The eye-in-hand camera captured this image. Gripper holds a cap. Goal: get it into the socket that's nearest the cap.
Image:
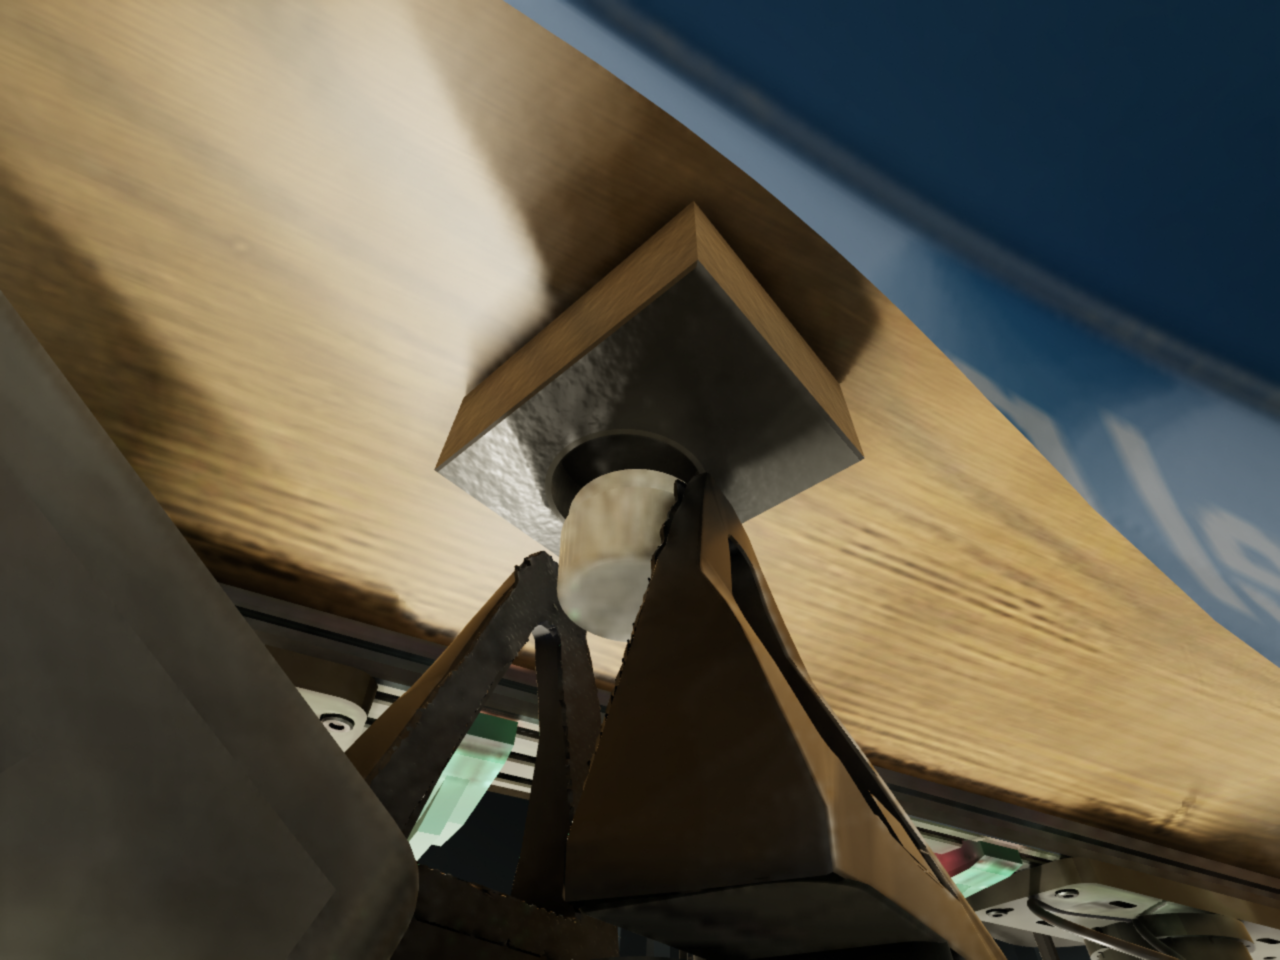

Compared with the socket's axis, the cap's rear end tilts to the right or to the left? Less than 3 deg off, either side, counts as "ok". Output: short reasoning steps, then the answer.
Leading end at (638, 519)
20 mm back along its center line: (635, 597)
If it were straight, that would be at (634, 597)
The difference has a component of 1.1 px to the right
At about 5.37 px/mm, that's 1.1 / 5.37 = 0.2 mm
Its rear end leans asin(0.2 / 20) = 1° that way, so its leading end points to the left
Answer: ok

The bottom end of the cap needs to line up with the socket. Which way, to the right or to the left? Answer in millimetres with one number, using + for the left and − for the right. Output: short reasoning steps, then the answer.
Leading end at (638, 519), socket at (627, 493)
Gap along the axis ≈ 2.3 mm
Pushed straight in, it lands at (638, 511)
Its miss has a component of 12.5 px to the right
Scale that way ≈ 4.78 px/mm
Offset = 12.5 / 4.78 = 2.6 mm
Answer: 2.6

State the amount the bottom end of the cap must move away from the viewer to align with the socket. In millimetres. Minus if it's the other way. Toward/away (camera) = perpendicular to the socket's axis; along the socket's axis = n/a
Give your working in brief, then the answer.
Leading end at (638, 519), socket at (627, 493)
Gap along the axis ≈ 2.3 mm
Pushed straight in, it lands at (638, 511)
Its miss has a component of 16.7 px away from the viewer
Scale that way ≈ 3.38 px/mm
Offset = 16.7 / 3.38 = 4.9 mm
Answer: -4.9
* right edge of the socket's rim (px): (703, 498)
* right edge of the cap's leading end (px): (707, 522)
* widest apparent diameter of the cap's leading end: 138 px
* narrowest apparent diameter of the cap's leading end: 96 px
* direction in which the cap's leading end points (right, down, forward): [0.03, -0.68, 0.73]
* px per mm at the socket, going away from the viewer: 3.5
